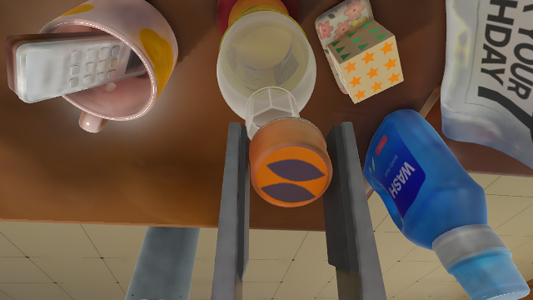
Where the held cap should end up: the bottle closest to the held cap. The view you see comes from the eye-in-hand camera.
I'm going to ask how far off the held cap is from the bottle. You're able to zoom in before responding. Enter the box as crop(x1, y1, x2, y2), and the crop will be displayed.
crop(210, 50, 370, 210)
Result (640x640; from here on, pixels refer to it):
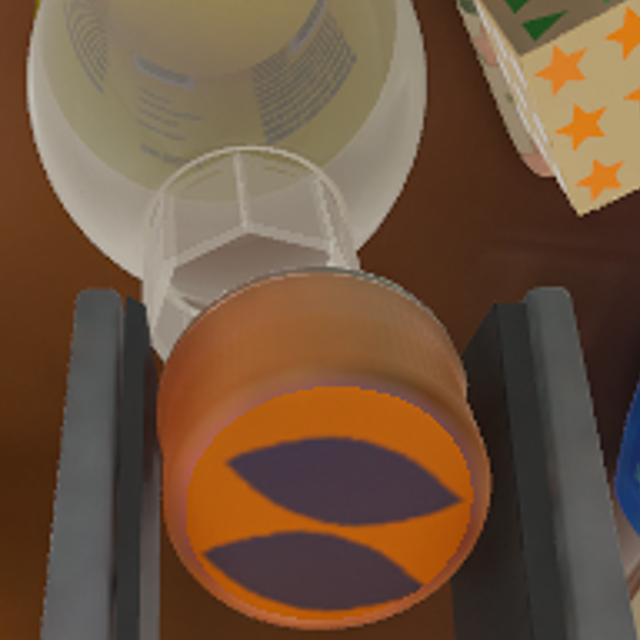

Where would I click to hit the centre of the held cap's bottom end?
[309, 405]

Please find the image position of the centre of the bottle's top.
[256, 319]

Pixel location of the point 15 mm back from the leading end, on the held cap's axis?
[323, 482]

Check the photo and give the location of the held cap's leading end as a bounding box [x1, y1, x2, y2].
[158, 263, 461, 527]

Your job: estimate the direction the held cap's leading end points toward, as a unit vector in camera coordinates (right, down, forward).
[-0.01, -0.50, 0.87]

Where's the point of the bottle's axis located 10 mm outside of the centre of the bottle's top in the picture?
[263, 372]

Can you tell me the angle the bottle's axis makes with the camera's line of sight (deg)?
38°

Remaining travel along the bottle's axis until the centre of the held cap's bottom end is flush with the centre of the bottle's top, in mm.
16.6 mm

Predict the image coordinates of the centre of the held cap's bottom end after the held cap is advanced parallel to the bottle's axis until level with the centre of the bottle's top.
[293, 314]

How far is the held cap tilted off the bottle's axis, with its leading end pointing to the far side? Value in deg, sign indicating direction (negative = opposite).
13

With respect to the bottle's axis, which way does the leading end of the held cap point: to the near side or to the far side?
far side

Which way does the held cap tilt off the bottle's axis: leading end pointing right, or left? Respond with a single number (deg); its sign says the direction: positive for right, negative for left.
1

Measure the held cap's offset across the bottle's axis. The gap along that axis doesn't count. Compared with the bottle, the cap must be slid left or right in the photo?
Left
